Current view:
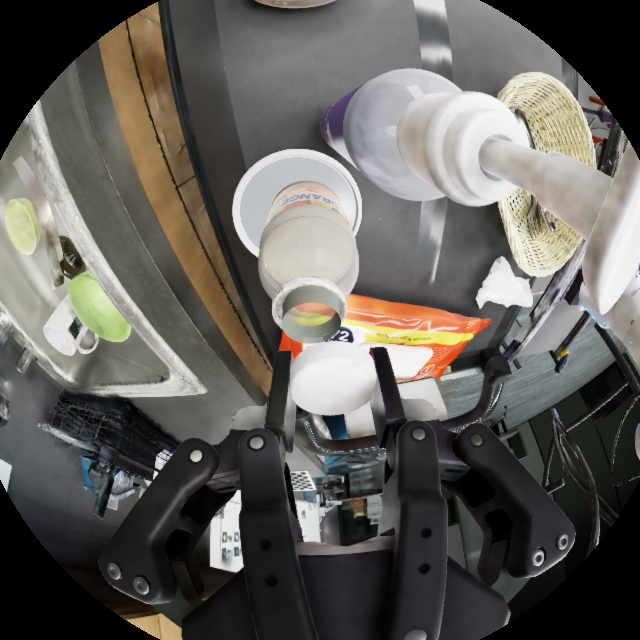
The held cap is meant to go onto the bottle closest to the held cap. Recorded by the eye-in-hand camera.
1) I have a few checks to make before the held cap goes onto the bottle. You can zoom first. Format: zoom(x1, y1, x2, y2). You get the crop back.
zoom(240, 250, 430, 440)
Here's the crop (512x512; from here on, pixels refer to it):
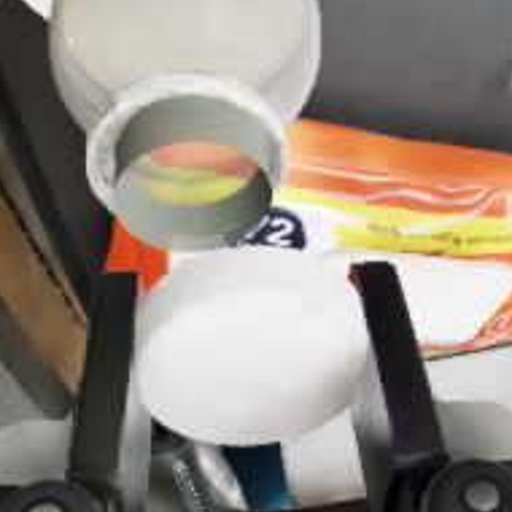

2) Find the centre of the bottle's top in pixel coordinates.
(186, 172)

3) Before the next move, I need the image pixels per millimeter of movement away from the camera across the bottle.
4.2

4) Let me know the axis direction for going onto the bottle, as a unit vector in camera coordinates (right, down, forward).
[-0.06, -0.71, 0.70]

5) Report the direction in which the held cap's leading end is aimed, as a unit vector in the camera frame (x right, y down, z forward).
[-0.06, -0.58, 0.81]

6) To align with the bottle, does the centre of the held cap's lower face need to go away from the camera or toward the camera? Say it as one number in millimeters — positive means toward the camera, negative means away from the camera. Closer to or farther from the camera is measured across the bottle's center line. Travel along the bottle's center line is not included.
+6.7

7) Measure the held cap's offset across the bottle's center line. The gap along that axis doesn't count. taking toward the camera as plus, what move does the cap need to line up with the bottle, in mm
+6.7 mm

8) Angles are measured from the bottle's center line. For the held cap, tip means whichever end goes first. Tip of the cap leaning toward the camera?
No

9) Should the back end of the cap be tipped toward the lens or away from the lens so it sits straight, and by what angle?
Away from the lens, 10°

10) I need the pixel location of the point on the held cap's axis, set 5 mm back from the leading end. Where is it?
(253, 359)

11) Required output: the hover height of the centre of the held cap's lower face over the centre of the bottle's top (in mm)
28.8 mm

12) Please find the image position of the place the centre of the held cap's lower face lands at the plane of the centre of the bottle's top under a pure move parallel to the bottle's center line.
(234, 195)

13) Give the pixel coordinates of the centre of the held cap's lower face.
(249, 333)

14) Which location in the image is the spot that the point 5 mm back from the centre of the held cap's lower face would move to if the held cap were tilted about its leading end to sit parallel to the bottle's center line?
(252, 362)
